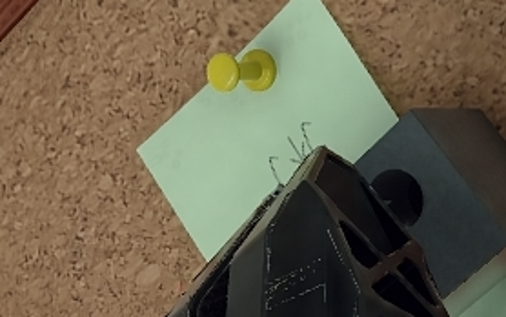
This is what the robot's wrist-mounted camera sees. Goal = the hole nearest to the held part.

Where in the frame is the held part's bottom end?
[391, 201]
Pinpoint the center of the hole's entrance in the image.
[394, 200]
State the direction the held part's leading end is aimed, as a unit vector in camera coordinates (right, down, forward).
[0.57, -0.15, 0.81]
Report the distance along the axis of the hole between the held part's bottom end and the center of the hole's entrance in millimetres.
1.0 mm
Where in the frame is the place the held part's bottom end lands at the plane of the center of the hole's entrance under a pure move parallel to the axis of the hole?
[393, 200]
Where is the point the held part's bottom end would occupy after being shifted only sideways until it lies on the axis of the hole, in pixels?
[391, 201]
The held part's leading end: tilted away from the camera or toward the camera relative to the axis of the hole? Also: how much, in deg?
Toward, 6°
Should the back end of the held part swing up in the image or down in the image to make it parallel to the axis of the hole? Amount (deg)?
Up, 3°
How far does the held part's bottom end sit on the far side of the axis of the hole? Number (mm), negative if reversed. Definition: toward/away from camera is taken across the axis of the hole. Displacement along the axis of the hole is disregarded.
0.2
